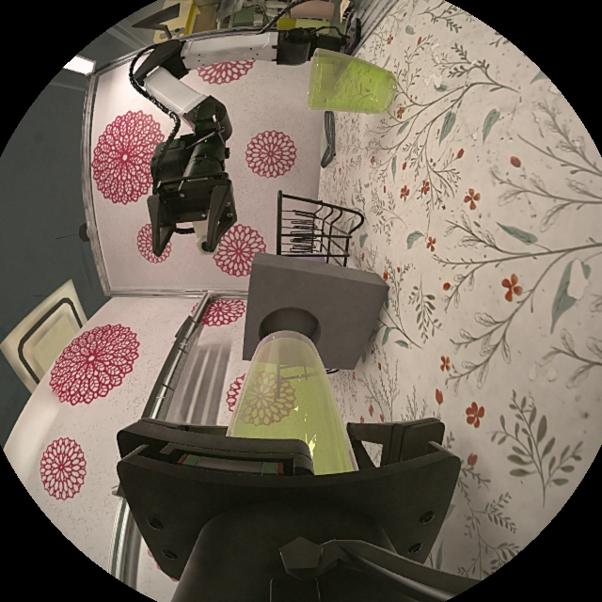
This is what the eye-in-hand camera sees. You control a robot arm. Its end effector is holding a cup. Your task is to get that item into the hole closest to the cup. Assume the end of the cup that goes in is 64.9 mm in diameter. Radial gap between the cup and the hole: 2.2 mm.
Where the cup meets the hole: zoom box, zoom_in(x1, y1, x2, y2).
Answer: zoom_in(170, 230, 420, 480)
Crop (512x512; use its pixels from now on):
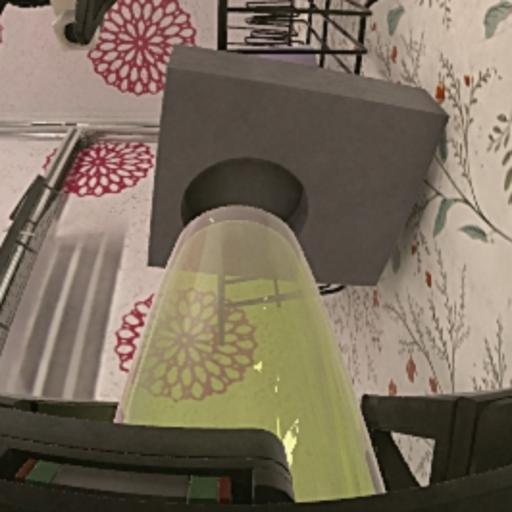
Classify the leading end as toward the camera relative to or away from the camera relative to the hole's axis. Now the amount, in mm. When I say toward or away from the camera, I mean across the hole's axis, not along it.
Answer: 0.1 mm toward
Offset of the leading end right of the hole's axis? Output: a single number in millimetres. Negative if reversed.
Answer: -5.2
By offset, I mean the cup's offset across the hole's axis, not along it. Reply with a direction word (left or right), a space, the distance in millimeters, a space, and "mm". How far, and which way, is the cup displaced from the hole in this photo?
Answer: left 5.2 mm
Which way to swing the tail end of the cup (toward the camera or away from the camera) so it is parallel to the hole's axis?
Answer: away
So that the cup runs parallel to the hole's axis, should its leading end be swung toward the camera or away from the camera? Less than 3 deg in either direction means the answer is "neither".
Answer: toward
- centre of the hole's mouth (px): (245, 212)
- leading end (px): (237, 256)
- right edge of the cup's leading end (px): (298, 253)
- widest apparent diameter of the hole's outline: 128 px
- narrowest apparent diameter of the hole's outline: 102 px
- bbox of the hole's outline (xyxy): [180, 157, 308, 259]
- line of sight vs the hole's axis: 37 deg
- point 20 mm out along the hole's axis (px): (246, 236)
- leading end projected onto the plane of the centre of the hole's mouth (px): (235, 213)
